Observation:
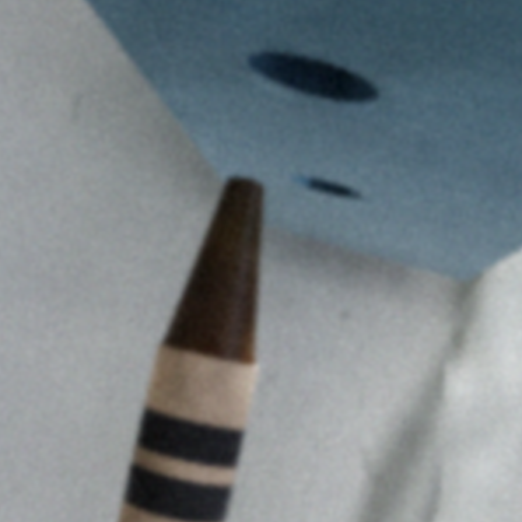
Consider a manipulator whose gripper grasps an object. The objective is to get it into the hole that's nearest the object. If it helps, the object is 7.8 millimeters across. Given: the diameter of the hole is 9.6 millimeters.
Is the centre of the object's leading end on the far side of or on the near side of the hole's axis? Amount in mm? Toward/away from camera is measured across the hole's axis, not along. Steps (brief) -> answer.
Leading end at [246, 179], hole at [312, 78]
Gap along the axis ≈ 7.1 mm
Pushed straight in, it lands at [272, 93]
Its miss has a component of 25.9 px to the far side
Scale that way ≈ 3.22 px/mm
Offset = 25.9 / 3.22 = 8.0 mm
So: 8.0 mm to the far side
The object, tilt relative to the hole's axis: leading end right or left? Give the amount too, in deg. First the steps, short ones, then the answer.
Leading end at [246, 179]
20 mm back along its center line: [190, 438]
If it were straight, that would be at [171, 432]
The difference has a component of 19.0 px right
At about 13.34 px/mm, that's 19.0 / 13.34 = 1.4 mm
Its tail end leans asin(1.4 / 20) = 4° that way, so its leading end points left
So: 4° left
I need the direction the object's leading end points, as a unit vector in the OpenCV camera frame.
[0.22, -0.97, 0.13]
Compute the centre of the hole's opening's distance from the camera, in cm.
6.9 cm
